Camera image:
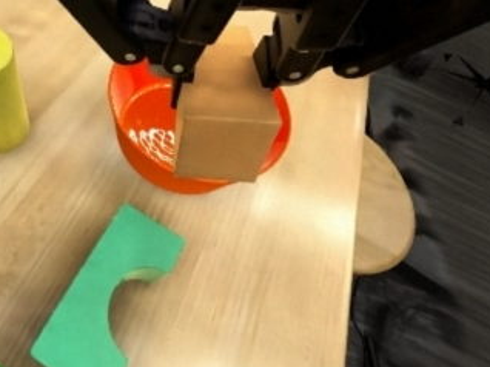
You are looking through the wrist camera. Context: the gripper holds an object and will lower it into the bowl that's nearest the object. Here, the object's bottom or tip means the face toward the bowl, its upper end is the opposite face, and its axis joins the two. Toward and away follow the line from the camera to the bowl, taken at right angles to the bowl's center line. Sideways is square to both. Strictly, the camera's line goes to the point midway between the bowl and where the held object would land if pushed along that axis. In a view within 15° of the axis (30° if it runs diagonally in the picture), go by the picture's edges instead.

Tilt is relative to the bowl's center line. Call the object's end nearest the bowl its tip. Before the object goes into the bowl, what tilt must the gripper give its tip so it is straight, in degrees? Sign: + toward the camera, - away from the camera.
-6.6°
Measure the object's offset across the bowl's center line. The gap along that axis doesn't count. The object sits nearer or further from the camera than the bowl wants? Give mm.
Nearer, 29.9 mm.
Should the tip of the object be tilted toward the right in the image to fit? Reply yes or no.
no
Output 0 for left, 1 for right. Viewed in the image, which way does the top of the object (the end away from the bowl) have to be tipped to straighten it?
1
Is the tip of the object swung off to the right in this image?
Yes.
